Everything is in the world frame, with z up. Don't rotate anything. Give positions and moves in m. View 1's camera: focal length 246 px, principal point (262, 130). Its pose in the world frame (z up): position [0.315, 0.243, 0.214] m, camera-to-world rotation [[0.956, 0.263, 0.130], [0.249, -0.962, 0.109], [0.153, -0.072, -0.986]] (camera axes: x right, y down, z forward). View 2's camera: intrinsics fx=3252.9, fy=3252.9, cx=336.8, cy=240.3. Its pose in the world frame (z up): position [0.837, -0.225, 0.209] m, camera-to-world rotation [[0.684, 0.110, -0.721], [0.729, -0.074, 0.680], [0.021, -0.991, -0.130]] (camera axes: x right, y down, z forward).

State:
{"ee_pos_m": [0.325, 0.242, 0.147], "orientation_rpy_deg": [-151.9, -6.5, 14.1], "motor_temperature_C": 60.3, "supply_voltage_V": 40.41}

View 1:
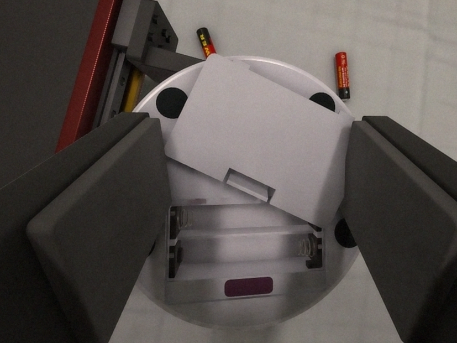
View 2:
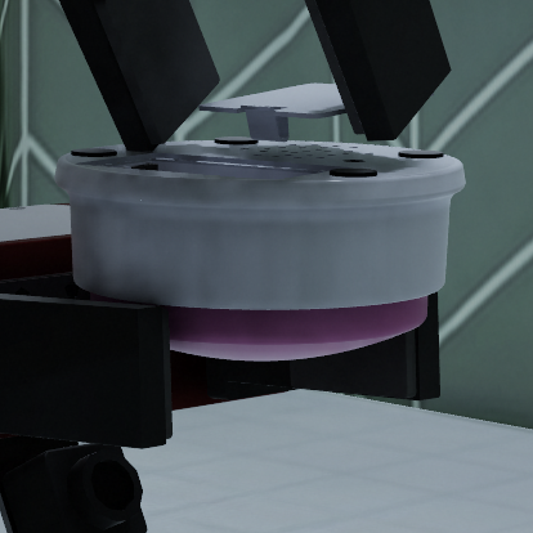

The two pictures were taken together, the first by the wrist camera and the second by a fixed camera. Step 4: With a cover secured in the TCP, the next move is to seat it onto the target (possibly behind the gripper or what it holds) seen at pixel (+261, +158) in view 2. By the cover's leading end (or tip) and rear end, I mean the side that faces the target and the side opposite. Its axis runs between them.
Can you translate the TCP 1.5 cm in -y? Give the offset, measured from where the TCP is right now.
[0.000, -0.015, 0.000]
